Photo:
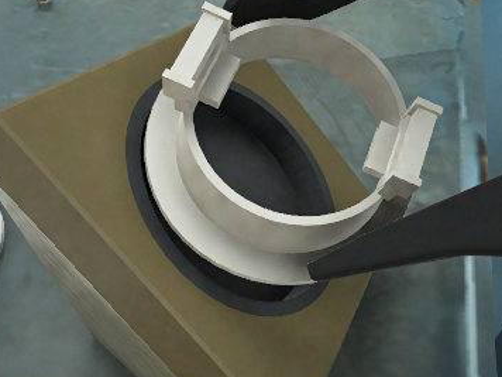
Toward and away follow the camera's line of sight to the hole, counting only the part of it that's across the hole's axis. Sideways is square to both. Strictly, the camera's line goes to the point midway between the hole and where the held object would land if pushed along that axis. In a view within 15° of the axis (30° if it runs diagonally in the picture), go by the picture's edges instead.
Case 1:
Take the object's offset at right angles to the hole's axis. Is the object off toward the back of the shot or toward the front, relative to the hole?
Toward the front
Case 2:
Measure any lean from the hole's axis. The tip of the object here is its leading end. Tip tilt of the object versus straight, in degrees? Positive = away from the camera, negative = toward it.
+34°
